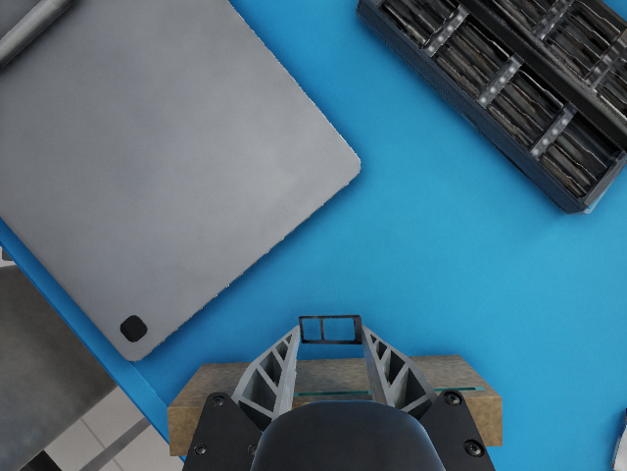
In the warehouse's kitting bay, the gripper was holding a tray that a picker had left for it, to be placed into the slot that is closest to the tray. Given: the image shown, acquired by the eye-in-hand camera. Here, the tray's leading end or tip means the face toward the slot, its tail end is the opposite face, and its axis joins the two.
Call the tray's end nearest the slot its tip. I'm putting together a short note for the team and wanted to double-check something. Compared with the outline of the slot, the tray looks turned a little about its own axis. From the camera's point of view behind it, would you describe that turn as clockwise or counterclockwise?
Clockwise

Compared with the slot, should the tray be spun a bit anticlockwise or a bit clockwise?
anticlockwise

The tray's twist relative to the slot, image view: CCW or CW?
CW

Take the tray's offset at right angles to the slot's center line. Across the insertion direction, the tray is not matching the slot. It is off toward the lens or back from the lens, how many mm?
Back from the lens, 13.1 mm.

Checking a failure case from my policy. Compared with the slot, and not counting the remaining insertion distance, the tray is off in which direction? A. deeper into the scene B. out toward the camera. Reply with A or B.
A

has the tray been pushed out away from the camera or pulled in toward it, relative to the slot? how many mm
pushed out away from the camera, 13.1 mm

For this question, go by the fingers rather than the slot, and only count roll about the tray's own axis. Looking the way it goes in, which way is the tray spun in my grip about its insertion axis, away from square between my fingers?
Clockwise

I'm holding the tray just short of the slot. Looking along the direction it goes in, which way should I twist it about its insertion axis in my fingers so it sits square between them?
Counterclockwise

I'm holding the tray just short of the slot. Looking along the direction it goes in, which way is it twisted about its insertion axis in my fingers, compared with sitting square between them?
Clockwise
